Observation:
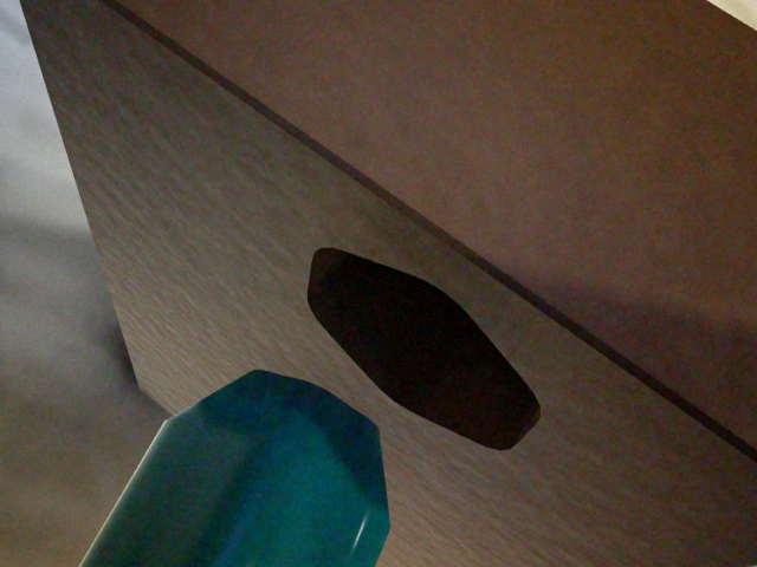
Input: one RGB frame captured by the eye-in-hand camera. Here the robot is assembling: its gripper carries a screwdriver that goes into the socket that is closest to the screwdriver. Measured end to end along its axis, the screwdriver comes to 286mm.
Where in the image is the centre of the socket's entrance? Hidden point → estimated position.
x=414, y=353
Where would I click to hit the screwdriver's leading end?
x=318, y=398
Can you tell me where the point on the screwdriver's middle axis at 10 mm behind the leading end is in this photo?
x=264, y=507
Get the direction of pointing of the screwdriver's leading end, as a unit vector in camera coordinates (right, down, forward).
[0.40, -0.81, 0.42]
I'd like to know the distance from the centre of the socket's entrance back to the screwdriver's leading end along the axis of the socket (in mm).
8.8
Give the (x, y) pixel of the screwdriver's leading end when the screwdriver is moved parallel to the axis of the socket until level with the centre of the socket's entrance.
x=379, y=324
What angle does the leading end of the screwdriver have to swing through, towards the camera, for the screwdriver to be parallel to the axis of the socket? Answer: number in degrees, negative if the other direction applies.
-1
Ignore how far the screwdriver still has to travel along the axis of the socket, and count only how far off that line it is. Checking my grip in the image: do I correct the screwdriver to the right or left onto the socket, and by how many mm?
Right, 4.0 mm
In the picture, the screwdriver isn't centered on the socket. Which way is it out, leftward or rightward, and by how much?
Leftward, 4.0 mm
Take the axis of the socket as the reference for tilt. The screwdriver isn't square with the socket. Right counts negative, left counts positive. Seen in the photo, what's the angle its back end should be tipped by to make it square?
13°
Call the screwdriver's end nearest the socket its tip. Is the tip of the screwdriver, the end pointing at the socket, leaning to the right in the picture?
No
